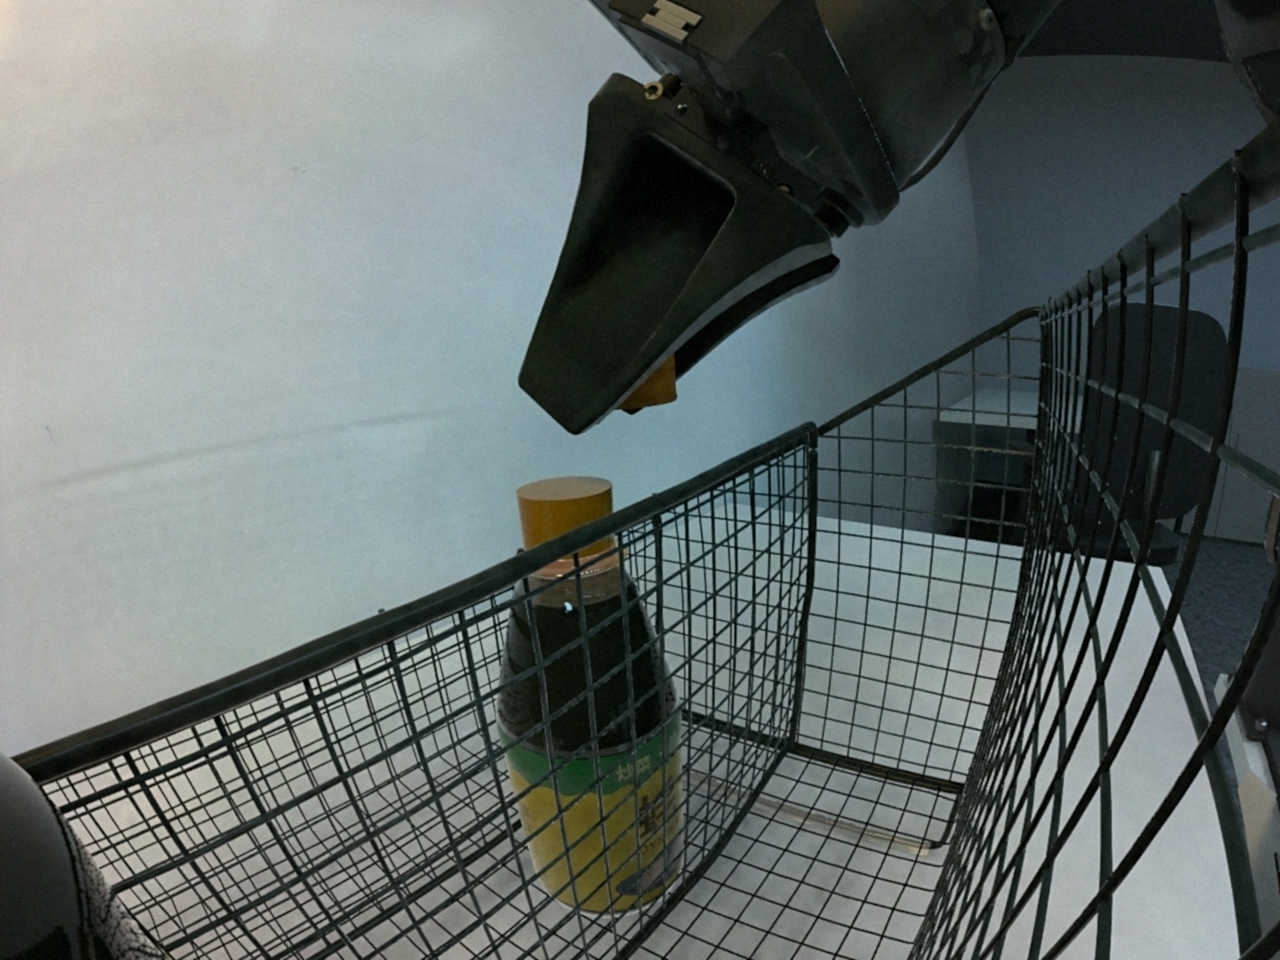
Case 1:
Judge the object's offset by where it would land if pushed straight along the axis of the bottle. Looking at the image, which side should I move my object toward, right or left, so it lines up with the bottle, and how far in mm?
Left, 15.9 mm
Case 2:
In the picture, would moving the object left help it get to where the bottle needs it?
Yes
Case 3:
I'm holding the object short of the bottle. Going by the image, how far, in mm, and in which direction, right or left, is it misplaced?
15.9 mm, right
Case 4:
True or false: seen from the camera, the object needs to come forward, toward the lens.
True
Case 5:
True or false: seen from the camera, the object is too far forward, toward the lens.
False
